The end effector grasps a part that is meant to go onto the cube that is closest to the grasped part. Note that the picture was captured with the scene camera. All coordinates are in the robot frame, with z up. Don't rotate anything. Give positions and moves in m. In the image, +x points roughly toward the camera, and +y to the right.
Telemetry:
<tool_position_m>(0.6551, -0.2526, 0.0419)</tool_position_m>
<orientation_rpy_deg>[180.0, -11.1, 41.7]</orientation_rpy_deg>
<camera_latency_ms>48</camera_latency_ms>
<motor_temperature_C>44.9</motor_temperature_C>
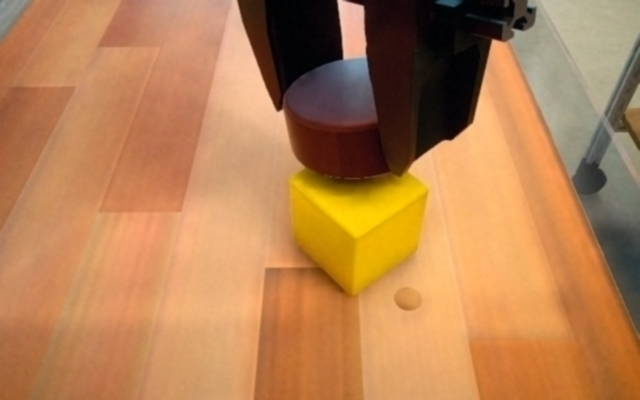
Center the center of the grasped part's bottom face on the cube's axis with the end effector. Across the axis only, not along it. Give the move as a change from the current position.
(0.0125, -0.0012, 0.0000)
